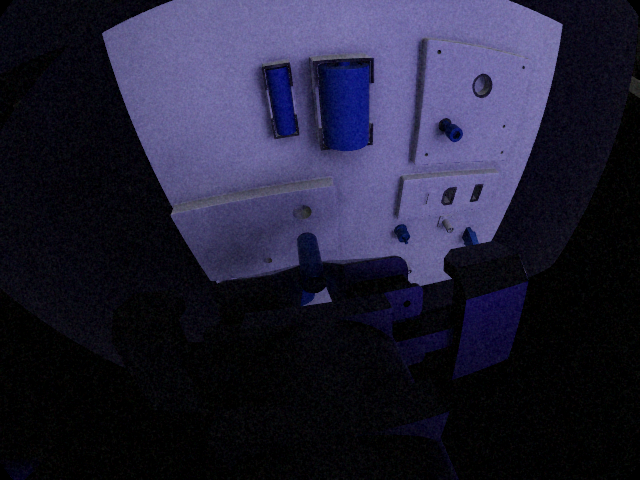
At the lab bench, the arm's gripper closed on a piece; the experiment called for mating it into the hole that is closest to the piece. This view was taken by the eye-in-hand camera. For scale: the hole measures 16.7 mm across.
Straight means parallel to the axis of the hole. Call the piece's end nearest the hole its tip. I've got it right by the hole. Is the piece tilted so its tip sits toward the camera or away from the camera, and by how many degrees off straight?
Tip away from the camera, 10.9°

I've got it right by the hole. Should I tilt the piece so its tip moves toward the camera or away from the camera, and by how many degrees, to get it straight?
Tip toward the camera, 10.9°

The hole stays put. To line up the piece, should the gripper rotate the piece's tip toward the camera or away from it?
Rotate the tip 10.9° toward the camera.

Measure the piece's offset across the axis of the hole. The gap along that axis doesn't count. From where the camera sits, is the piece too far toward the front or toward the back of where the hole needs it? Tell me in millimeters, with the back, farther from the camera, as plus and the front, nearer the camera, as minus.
-2.3 mm

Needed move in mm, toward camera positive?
-2.3 mm
